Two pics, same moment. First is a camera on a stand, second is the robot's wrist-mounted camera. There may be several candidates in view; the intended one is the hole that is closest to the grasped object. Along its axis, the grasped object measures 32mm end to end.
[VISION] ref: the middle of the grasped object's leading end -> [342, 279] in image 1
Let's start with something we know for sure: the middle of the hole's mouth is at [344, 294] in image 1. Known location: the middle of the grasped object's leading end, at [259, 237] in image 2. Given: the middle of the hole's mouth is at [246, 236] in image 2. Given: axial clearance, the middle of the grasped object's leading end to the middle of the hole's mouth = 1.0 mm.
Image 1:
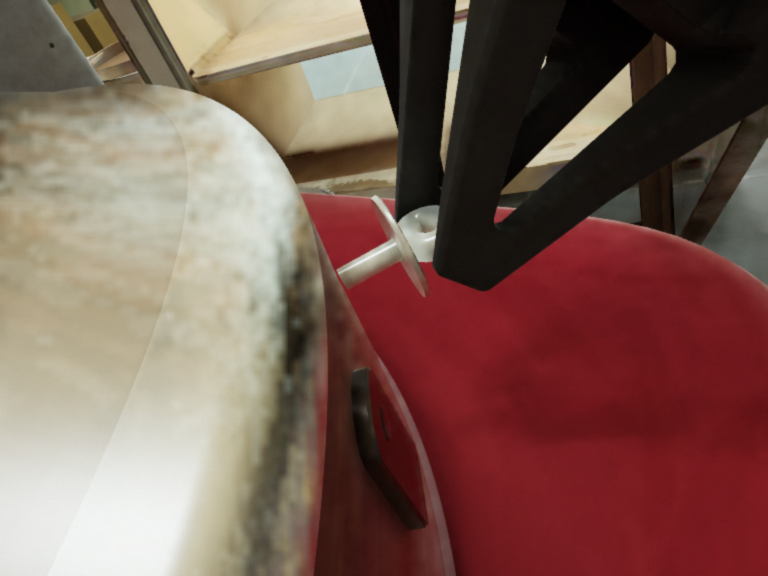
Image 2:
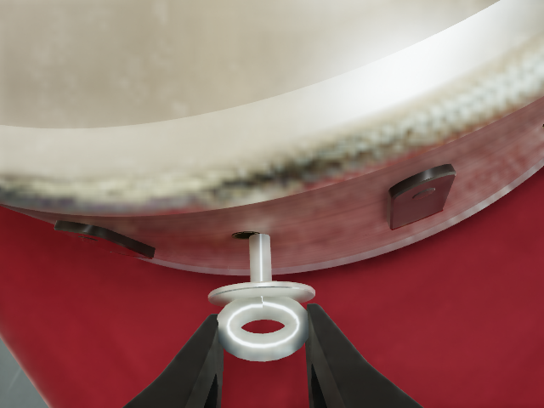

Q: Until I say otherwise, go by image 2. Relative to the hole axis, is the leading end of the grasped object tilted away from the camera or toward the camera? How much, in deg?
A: away, 5°

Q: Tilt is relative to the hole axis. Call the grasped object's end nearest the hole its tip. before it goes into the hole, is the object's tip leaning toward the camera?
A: no

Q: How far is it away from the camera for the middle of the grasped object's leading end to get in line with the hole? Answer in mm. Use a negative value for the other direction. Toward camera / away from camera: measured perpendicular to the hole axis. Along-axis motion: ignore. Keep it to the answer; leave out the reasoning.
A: 2.1

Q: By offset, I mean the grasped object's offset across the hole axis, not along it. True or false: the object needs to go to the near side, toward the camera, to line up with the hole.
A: False
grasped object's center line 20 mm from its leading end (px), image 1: [415, 239]
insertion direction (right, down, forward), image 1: [-0.91, 0.42, -0.07]
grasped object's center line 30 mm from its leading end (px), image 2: [264, 354]
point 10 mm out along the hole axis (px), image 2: [247, 272]
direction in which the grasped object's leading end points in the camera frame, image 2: [-0.05, -0.92, 0.40]
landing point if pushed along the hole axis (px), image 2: [259, 233]
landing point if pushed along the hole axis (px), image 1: [338, 281]

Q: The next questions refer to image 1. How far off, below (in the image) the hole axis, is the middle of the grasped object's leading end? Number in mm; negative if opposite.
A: -3.5

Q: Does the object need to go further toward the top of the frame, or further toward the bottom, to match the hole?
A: Further toward the bottom
